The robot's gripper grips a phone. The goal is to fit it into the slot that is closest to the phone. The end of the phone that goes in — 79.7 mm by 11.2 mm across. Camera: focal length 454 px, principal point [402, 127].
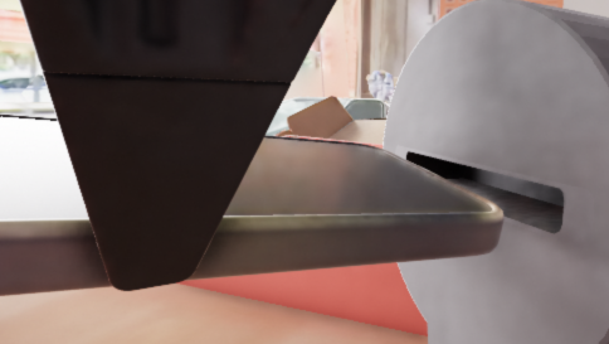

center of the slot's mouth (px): [467, 184]
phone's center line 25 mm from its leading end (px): [363, 185]
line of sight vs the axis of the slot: 51 degrees
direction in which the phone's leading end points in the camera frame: [0.83, 0.09, 0.55]
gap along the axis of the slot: 16 mm
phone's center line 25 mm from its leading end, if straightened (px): [362, 193]
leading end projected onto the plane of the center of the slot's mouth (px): [468, 184]
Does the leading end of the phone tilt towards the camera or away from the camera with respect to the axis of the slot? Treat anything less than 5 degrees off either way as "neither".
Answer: neither
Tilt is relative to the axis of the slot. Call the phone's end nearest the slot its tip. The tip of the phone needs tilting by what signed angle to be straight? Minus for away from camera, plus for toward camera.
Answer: +3°
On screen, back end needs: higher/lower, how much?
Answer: Lower, 5°
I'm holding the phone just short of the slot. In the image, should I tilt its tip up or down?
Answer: Up
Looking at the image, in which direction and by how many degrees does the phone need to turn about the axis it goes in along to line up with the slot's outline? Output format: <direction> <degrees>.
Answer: counterclockwise 7
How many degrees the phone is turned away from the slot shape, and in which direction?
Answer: 7° clockwise
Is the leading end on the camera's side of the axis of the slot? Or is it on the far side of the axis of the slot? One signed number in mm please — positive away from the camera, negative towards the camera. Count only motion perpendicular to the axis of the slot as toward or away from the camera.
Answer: -1
